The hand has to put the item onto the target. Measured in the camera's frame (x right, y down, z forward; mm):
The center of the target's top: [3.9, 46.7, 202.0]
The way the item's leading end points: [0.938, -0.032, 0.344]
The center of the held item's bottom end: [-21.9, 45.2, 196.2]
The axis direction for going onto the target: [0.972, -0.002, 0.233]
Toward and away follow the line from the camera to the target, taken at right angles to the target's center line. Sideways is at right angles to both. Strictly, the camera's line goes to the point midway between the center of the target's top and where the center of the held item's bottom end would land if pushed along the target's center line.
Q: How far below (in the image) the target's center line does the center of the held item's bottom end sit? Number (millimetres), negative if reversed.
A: -1.7
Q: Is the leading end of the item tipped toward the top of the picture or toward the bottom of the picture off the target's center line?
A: Up
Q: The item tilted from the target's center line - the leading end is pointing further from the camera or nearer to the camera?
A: Further
